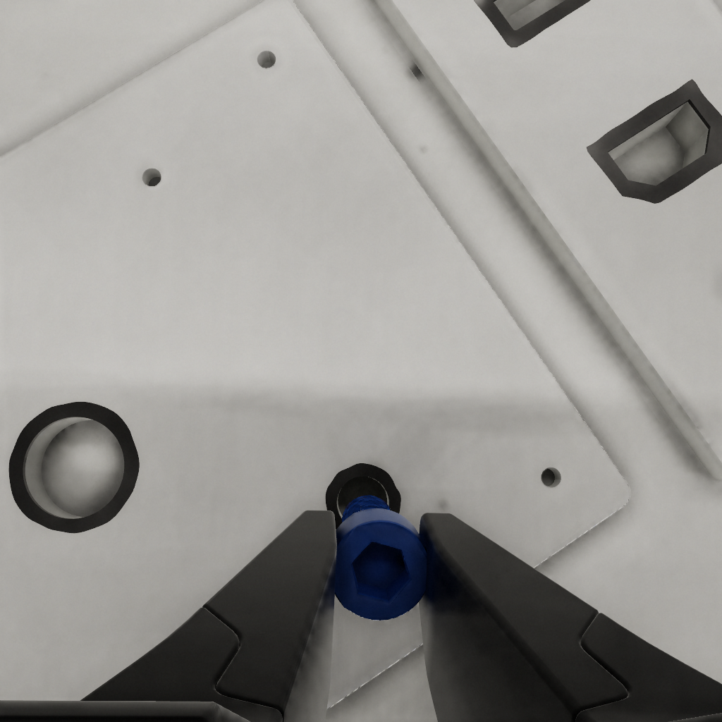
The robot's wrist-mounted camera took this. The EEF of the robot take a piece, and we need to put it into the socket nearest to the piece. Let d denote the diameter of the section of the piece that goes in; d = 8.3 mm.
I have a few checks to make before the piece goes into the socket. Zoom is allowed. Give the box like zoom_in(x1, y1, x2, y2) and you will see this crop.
zoom_in(280, 430, 430, 580)
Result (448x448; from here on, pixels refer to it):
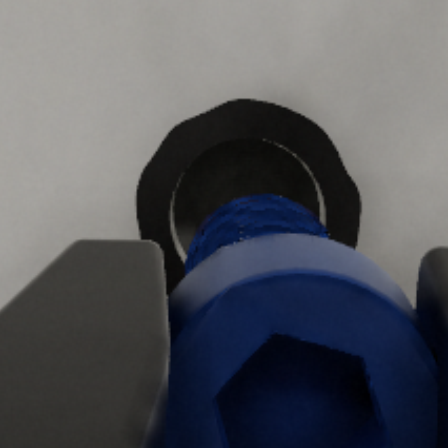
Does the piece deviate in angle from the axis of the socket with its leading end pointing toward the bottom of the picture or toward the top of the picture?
up
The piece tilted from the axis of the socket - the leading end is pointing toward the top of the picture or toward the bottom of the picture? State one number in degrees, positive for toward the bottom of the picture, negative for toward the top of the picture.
-10
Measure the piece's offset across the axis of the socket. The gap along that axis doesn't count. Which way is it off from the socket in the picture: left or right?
Right
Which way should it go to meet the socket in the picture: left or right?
Left
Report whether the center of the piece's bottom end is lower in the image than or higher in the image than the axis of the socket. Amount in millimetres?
lower, 2.5 mm
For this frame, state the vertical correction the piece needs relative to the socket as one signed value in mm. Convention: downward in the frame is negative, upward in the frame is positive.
+2.5 mm
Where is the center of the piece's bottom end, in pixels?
(260, 266)
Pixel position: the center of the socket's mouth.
(247, 216)
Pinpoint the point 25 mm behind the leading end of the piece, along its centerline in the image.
(297, 394)
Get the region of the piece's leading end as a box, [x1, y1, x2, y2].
[184, 190, 336, 342]
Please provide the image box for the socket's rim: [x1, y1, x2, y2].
[169, 138, 325, 296]
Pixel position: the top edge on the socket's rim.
(247, 137)
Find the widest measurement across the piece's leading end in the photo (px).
154 px
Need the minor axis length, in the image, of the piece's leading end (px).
149 px
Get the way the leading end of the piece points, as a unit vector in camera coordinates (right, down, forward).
[-0.06, -0.03, 1.00]
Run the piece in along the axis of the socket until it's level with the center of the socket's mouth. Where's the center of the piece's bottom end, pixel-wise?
(259, 262)
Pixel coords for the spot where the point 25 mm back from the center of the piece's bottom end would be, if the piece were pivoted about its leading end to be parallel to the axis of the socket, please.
(265, 293)
